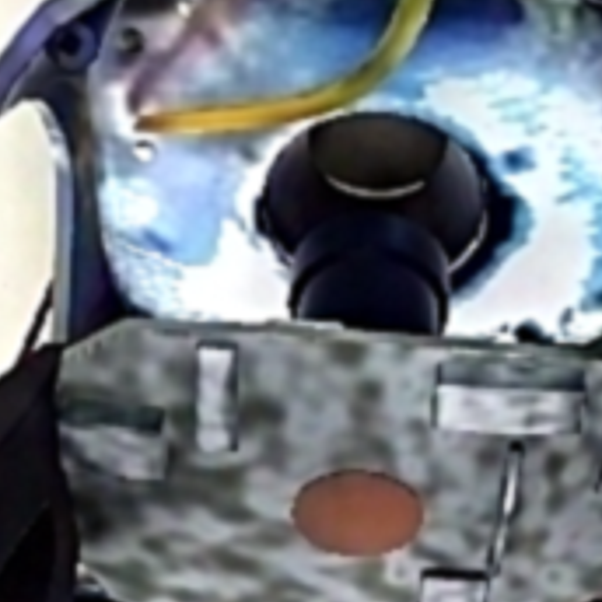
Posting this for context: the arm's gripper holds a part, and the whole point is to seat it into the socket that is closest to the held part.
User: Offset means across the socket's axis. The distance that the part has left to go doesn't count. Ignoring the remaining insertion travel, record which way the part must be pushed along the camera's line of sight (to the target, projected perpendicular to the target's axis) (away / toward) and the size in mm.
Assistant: Toward, 3.5 mm
